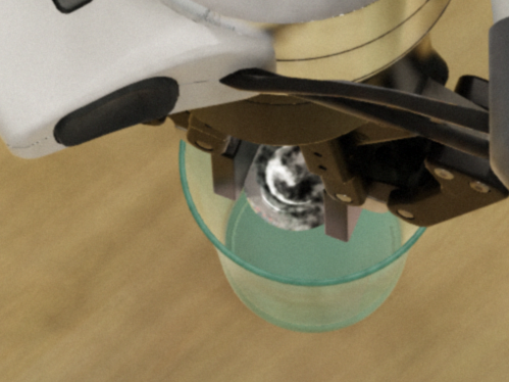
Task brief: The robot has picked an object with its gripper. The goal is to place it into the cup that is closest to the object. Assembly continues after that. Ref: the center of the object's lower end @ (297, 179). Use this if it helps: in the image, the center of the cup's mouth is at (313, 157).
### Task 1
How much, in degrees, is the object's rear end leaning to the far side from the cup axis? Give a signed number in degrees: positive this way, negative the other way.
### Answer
+0.2
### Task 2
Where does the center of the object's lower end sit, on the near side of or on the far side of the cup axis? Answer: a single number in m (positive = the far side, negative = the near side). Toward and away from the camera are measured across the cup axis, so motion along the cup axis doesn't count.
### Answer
-0.0098
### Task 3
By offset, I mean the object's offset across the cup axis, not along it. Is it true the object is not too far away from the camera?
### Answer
Yes
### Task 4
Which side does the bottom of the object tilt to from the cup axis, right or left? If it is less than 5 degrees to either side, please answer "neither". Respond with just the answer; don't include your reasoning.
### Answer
neither
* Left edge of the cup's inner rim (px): (184, 157)
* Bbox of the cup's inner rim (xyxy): [184, 37, 442, 279]
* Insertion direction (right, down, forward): [-0.01, 0.31, 0.95]
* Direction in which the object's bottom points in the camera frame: [0.01, 0.31, 0.95]
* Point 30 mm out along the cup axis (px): (313, 120)
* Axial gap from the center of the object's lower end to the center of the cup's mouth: 0.0083 m
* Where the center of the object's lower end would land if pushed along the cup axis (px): (297, 189)
